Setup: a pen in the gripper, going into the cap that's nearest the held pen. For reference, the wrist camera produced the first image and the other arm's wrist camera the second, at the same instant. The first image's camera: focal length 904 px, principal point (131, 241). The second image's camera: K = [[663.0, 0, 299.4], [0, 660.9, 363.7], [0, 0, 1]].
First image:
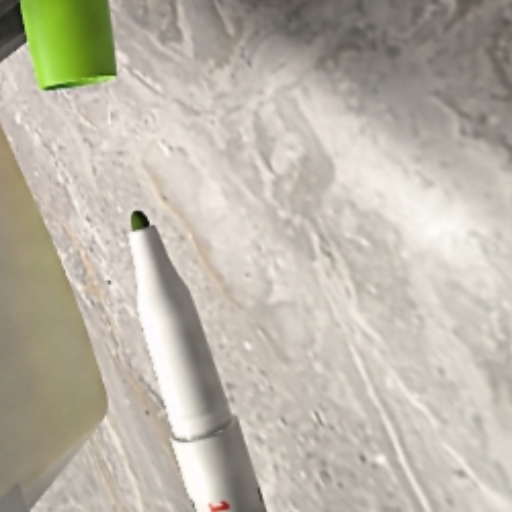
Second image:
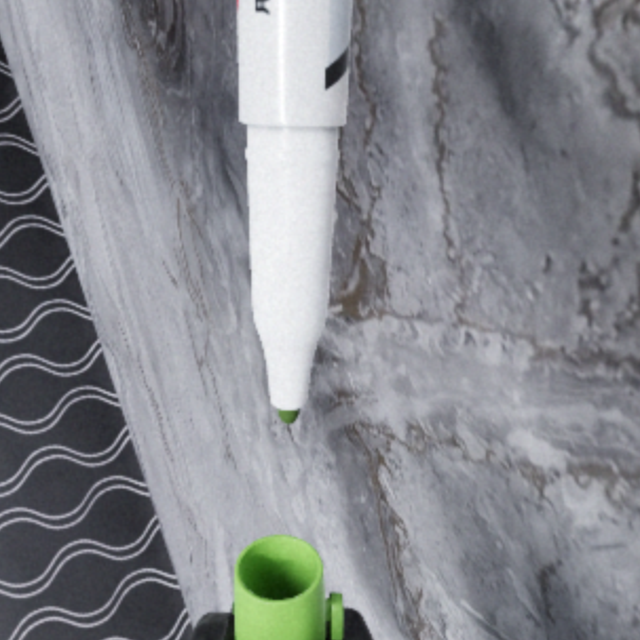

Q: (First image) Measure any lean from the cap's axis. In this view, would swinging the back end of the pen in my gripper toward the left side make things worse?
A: No
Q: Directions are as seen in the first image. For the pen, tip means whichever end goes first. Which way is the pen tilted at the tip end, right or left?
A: Left
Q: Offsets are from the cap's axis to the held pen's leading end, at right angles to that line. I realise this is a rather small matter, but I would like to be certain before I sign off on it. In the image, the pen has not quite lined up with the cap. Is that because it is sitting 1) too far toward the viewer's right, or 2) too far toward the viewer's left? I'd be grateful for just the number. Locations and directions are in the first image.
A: 1
